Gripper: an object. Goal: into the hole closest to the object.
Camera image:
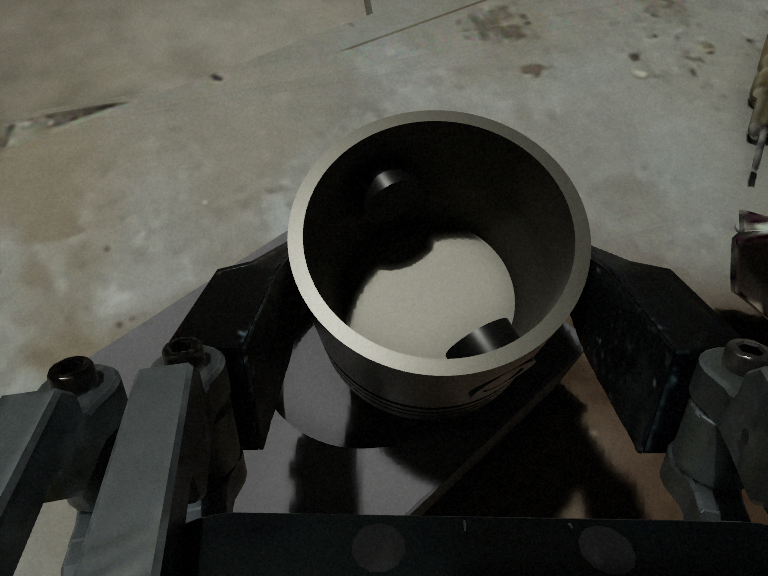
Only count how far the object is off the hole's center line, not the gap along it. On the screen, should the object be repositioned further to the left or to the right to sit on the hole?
It should be repositioned further to the left.
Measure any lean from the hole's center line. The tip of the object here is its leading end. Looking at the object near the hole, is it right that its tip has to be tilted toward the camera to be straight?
Yes
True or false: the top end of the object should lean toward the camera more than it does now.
False
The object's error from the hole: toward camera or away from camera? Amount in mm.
Away from camera, 5 mm.
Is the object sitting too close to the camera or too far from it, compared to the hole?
Too far
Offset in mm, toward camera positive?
-5 mm
